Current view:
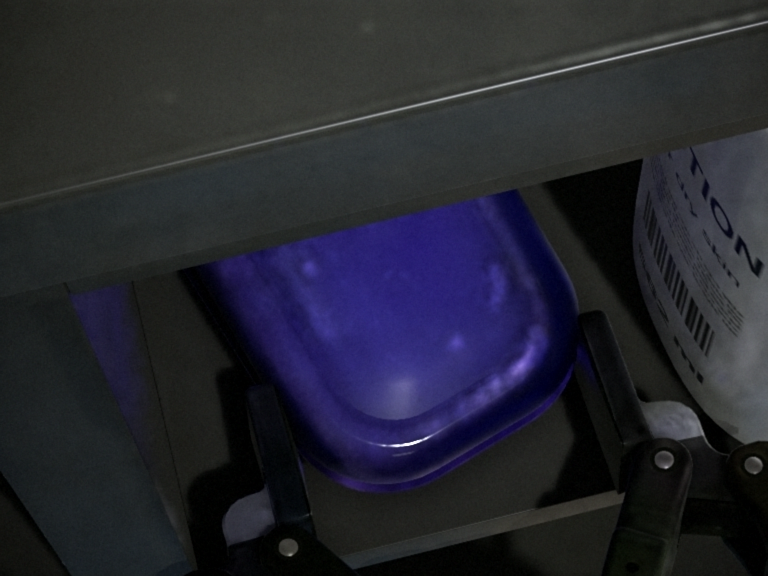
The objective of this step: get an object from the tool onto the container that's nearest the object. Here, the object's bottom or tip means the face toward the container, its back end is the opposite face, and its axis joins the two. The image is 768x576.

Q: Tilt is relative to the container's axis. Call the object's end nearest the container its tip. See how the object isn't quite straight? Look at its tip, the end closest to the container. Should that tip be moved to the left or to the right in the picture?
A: Right

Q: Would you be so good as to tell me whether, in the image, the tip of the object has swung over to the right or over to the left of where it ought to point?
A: It has swung 6° over to the left.

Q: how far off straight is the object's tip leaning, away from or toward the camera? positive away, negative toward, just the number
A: +14°

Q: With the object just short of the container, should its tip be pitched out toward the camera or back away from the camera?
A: Out toward the camera

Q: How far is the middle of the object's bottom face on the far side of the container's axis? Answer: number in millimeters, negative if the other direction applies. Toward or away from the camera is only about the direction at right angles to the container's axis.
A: -0.3

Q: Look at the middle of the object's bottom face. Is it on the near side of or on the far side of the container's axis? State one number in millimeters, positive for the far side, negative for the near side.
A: -0.3
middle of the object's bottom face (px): [359, 233]
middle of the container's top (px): [358, 253]
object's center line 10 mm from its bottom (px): [364, 230]
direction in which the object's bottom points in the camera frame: [-0.11, 0.06, 0.99]
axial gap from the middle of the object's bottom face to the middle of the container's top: 15.1 mm
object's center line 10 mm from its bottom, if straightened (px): [358, 219]
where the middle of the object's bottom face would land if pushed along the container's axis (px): [361, 254]
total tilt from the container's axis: 15 degrees
